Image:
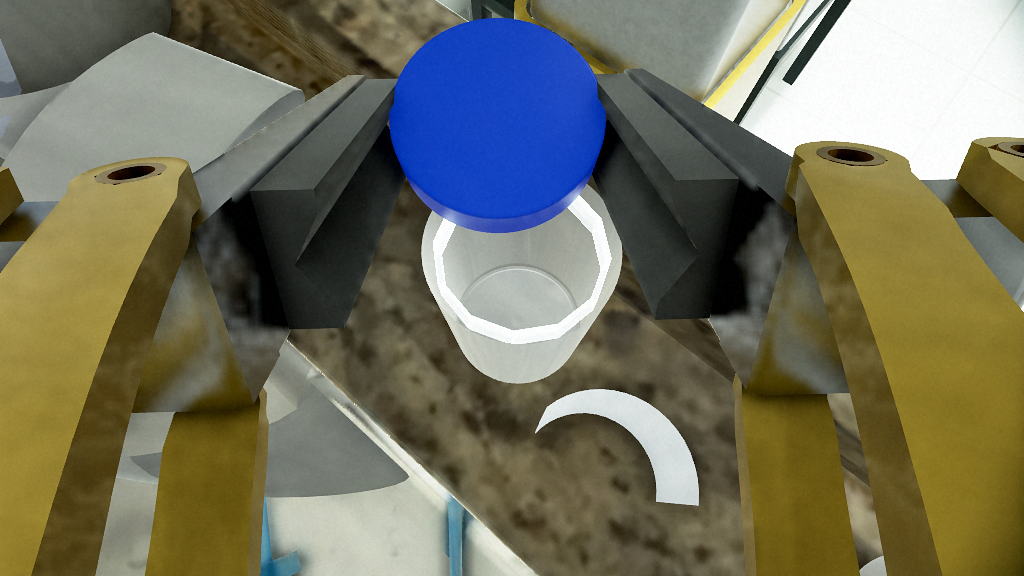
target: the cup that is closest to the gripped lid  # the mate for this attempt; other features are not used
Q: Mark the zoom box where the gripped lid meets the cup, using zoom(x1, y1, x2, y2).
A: zoom(250, 0, 760, 510)
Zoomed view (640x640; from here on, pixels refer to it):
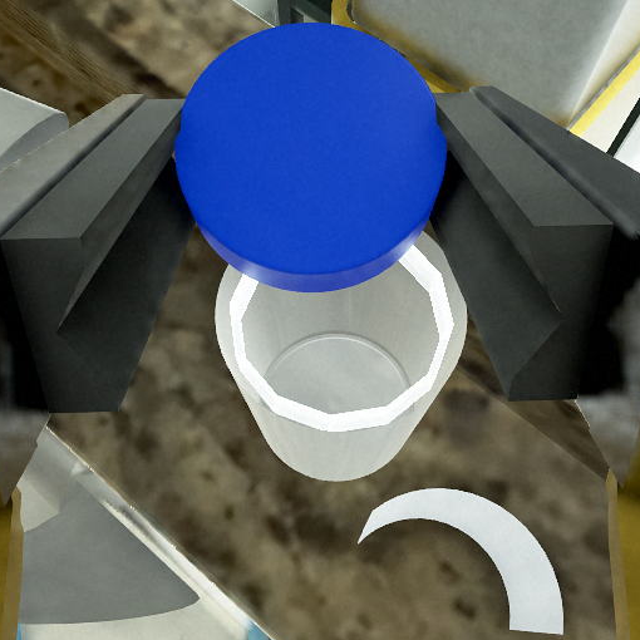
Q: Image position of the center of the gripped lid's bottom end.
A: (311, 170)
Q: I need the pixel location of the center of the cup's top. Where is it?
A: (340, 314)
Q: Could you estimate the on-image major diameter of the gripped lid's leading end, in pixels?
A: 252 px
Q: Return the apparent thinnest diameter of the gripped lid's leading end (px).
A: 234 px
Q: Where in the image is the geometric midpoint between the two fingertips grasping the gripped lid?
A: (310, 150)
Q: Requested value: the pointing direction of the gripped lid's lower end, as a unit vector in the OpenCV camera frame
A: [-0.01, 0.18, 0.98]
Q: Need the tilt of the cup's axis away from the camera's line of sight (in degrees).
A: 25 degrees
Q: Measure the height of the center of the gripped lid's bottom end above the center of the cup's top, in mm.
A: 6.5 mm
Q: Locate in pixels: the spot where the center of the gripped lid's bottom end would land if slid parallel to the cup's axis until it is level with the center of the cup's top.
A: (312, 192)
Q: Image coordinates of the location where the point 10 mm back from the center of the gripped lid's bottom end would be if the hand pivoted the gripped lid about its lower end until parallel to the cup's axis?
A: (310, 133)
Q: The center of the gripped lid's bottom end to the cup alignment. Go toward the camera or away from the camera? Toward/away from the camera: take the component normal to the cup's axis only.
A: toward
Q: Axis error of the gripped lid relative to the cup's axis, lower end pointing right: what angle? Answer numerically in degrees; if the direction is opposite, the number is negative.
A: 0
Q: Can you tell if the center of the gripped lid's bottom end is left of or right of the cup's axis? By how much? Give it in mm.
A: left, 5.4 mm
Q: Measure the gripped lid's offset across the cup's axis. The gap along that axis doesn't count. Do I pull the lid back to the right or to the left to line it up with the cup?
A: right
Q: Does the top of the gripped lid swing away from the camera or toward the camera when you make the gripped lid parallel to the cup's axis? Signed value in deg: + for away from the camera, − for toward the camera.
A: +10
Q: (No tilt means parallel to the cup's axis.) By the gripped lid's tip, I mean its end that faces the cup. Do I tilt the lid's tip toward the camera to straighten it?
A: Yes.
